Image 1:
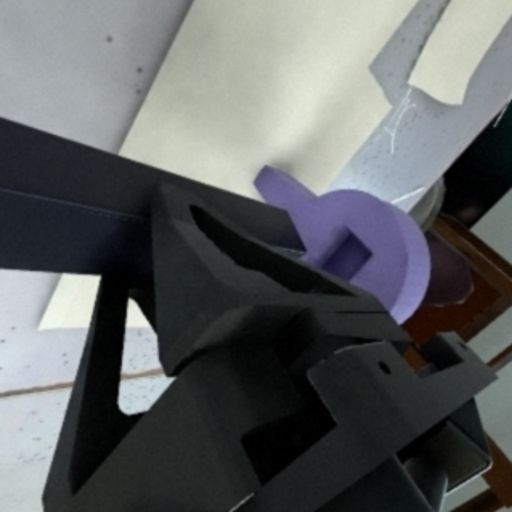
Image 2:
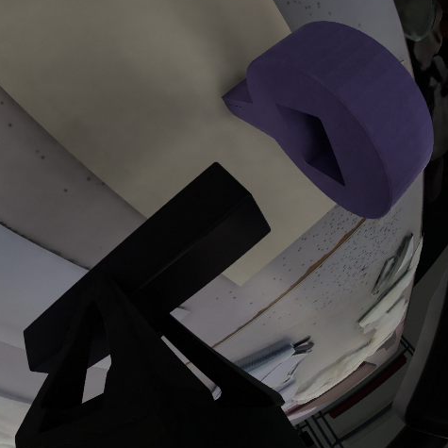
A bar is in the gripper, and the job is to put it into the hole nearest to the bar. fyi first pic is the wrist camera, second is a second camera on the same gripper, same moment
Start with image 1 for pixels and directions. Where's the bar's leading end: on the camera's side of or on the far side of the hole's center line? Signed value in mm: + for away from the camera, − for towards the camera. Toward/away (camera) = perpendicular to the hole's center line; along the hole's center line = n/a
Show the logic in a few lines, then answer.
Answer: Image 1: leading end at (274, 248), hole at (335, 260)
Image 2: leading end at (245, 196), hole at (311, 144)
Let g be the gap along the axis, d the offset away from image 1's camera, and s the offset downward in image 1
s ≈ -0.3 mm
In image 1 it looks 31.6 mm out along the axis: 0.54 g + 0.84 d = 31.6
In image 2 it looks 37.1 mm out along the axis: 0.93 g + 0.36 d + 0.04 s = 37.1
Solving: g = 33.7 mm, d = 15.9 mm
Answer: +15.9

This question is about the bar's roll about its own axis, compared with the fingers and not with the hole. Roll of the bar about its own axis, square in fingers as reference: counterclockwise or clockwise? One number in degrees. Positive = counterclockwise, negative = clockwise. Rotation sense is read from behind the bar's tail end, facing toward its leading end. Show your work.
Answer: Across its leading end, its midline runs from (265, 228) to (283, 270)
Square in the fingers, that would run from (261, 231) to (287, 267)
So it's rolled about 13° clockwise
Answer: -13

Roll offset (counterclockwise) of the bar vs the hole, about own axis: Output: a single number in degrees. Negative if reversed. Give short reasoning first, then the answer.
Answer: Across its leading end, its midline runs from (265, 228) to (283, 270)
Matched to the hole, that would run from (260, 232) to (288, 266)
So it's rolled about 15° clockwise
Answer: -15

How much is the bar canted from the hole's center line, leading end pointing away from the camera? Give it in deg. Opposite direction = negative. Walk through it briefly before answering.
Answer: Leading end at (274, 248)
50 mm back along its center line: (201, 235)
If it were straight, that would be at (196, 234)
The difference has a component of 3.9 px towards the camera
At about 1.43 px/mm, that's 3.9 / 1.43 = 2.7 mm
Its tail end leans asin(2.7 / 50) = 3° that way, so its leading end points away from the camera
Answer: +3
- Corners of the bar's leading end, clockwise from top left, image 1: (243, 245), (288, 209), (309, 252), (260, 287)
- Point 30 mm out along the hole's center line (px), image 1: (302, 254)
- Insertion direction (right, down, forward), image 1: [0.69, 0.15, 0.71]
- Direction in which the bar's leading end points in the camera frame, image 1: [0.65, 0.14, 0.74]
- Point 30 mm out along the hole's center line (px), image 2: (257, 192)
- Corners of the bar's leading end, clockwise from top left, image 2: (215, 159), (252, 193), (273, 230), (241, 198)
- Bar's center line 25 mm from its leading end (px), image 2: (203, 232)
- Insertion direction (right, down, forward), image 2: [0.76, -0.65, -0.08]
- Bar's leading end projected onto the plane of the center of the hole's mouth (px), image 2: (299, 149)
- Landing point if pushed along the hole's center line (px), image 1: (312, 256)

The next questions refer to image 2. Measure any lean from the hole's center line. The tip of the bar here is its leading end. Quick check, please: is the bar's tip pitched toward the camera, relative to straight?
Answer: No

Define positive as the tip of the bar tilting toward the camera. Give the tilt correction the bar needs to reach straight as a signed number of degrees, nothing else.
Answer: 3
